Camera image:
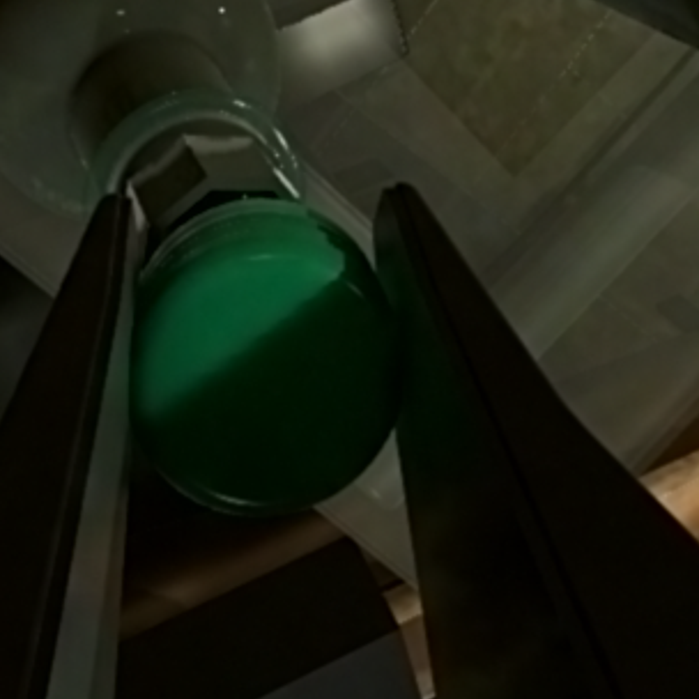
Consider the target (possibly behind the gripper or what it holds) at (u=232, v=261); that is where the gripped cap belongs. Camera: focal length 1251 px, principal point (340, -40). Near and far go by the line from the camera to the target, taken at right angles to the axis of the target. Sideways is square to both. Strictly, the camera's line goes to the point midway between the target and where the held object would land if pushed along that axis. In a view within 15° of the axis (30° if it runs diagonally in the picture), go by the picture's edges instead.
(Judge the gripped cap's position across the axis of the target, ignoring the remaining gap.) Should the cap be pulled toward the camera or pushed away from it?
pulled
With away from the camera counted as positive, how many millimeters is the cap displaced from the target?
3.6 mm
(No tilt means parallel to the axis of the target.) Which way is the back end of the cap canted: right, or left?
It's canted left.
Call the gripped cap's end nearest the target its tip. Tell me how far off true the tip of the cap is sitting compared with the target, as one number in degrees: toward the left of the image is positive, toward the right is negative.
-6°
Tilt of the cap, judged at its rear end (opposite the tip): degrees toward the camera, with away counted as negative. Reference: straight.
15°
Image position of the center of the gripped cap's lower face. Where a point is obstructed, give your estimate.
(258, 324)
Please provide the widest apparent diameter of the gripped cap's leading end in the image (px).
258
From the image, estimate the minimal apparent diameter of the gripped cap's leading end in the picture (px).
247
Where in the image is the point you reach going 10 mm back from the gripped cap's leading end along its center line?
(263, 358)
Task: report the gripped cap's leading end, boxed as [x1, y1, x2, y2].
[130, 198, 384, 450]
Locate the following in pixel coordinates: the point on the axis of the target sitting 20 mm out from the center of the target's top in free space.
(284, 357)
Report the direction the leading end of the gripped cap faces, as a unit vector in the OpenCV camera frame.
[-0.11, -0.03, 0.99]
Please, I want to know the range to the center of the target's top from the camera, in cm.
13.6 cm
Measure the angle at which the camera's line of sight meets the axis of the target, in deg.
29
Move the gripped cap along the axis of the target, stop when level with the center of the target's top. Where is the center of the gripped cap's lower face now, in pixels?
(240, 290)
